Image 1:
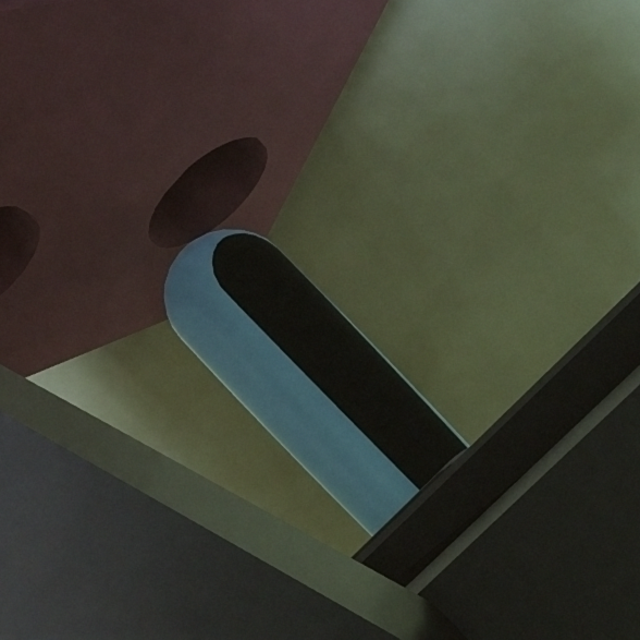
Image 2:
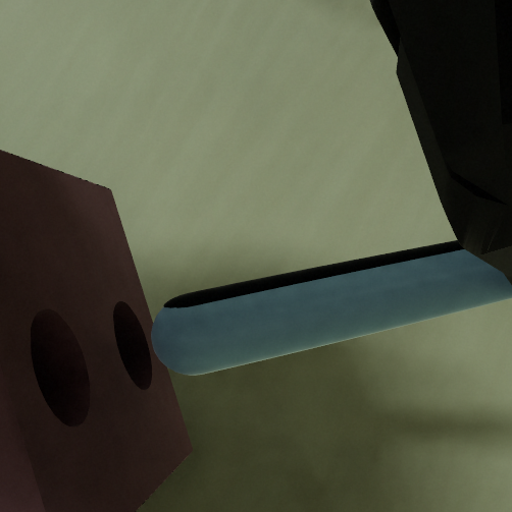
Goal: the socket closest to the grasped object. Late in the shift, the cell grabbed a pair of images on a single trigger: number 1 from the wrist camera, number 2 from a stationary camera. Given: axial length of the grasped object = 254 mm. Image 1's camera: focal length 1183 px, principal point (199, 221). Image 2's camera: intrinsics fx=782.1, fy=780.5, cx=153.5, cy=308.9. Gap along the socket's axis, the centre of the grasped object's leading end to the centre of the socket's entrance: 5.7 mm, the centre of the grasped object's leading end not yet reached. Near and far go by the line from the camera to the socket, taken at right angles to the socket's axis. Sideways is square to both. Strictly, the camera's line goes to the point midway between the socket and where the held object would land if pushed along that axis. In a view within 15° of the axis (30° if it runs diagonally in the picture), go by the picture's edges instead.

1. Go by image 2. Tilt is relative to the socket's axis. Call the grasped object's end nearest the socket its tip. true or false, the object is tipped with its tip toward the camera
true

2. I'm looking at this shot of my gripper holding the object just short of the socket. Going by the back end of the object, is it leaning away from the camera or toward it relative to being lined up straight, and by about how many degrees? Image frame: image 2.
Away from the camera, 6°

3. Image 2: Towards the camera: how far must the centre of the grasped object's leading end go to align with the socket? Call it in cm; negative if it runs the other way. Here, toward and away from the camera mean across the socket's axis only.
-0.8

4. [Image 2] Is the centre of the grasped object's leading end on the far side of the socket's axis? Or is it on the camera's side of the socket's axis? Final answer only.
camera's side
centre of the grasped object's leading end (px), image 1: (187, 248)
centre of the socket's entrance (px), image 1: (209, 193)
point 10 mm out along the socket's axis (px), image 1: (266, 251)
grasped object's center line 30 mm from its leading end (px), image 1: (383, 456)
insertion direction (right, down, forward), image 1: [-0.63, -0.65, 0.43]
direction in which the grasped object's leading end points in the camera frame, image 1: [-0.66, -0.69, 0.29]
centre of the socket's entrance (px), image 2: (133, 345)
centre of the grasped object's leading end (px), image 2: (152, 343)
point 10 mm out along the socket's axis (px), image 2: (187, 328)
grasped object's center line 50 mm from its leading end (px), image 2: (471, 279)
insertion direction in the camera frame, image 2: [-0.92, 0.30, 0.25]
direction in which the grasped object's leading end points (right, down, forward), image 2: [-0.97, 0.20, 0.16]
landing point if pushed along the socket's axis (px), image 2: (120, 353)
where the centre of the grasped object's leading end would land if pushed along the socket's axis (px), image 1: (155, 214)
